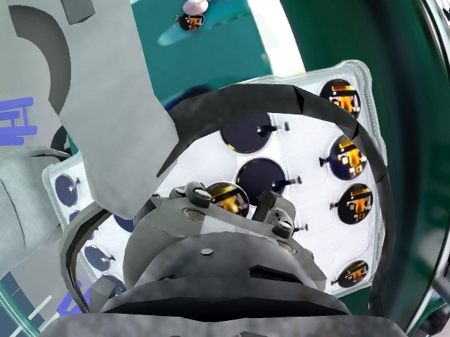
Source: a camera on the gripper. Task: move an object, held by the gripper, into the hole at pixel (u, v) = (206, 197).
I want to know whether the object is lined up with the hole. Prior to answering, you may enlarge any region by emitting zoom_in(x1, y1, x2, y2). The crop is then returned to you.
zoom_in(140, 150, 280, 290)
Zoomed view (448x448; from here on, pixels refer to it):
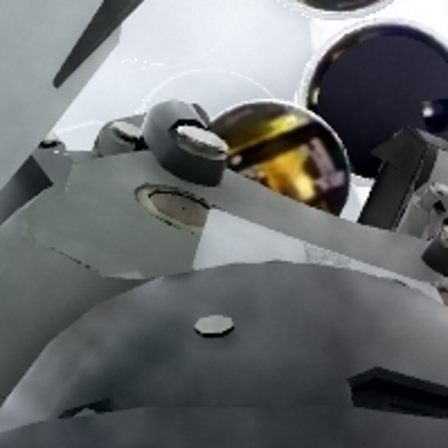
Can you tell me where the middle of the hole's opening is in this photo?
(212, 152)
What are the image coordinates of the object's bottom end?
(269, 176)
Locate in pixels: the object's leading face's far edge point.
(244, 241)
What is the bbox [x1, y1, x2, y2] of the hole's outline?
[131, 71, 297, 228]
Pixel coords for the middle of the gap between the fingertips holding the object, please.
(269, 174)
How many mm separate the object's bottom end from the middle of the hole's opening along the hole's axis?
4.0 mm
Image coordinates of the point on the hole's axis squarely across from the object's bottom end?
(209, 157)
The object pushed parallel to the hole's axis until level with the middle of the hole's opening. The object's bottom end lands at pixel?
(270, 170)
